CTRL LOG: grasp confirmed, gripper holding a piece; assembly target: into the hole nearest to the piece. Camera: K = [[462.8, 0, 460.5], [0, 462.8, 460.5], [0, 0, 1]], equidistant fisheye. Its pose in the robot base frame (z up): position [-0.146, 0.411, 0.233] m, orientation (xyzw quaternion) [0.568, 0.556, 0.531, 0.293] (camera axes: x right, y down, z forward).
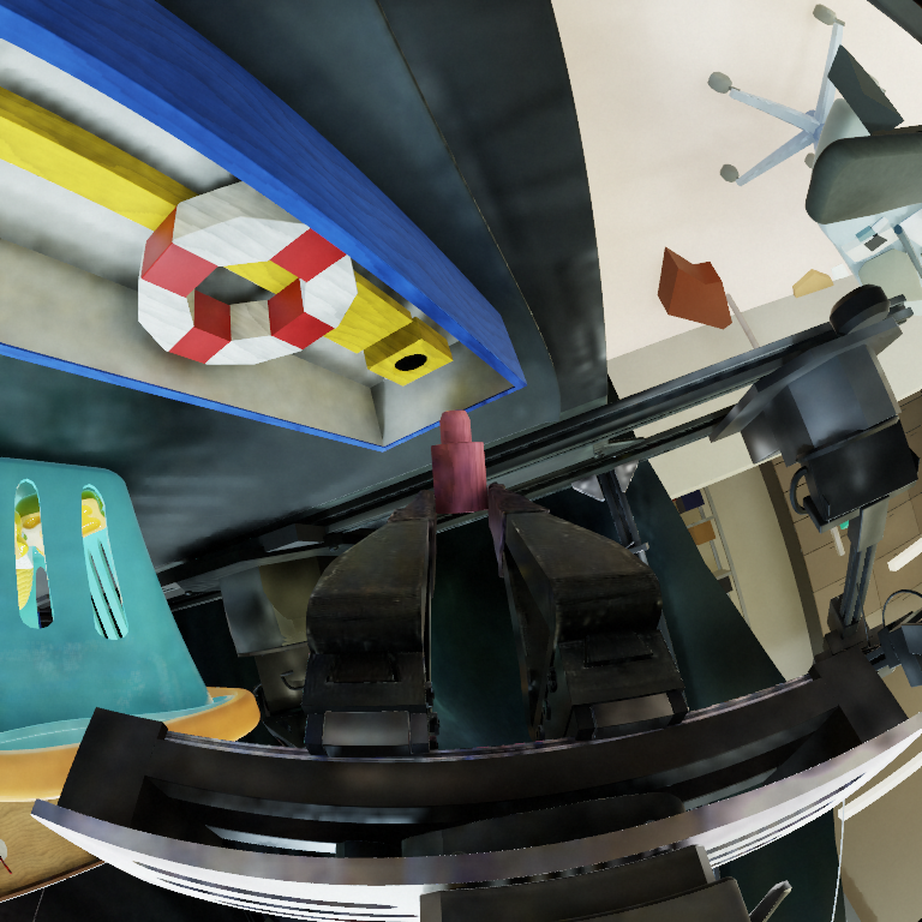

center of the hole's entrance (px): (411, 364)
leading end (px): (453, 411)
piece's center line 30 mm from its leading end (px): (461, 502)
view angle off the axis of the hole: 62 degrees
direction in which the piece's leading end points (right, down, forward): [-0.08, -1.00, 0.04]
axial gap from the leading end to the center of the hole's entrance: 19.2 mm
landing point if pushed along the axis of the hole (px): (438, 362)
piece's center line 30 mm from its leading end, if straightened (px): (479, 497)

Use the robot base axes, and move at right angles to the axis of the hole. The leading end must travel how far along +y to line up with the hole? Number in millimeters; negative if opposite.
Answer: -9.9

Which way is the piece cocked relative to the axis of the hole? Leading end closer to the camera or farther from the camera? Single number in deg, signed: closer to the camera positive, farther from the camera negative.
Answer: 13

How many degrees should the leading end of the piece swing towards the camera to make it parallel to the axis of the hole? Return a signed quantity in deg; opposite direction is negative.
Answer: -13

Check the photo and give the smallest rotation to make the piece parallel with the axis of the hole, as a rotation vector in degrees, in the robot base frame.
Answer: [-8, -15, 0]

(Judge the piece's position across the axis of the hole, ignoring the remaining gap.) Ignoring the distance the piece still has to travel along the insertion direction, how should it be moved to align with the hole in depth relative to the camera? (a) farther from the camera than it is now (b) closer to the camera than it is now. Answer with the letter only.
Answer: b

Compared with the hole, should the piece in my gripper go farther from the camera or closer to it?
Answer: It should go closer to the camera.

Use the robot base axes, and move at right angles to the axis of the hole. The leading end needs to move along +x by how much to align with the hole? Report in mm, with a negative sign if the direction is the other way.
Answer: -1.8

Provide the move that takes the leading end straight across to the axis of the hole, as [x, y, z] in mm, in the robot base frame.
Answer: [-1.8, -9.9, 0.0]
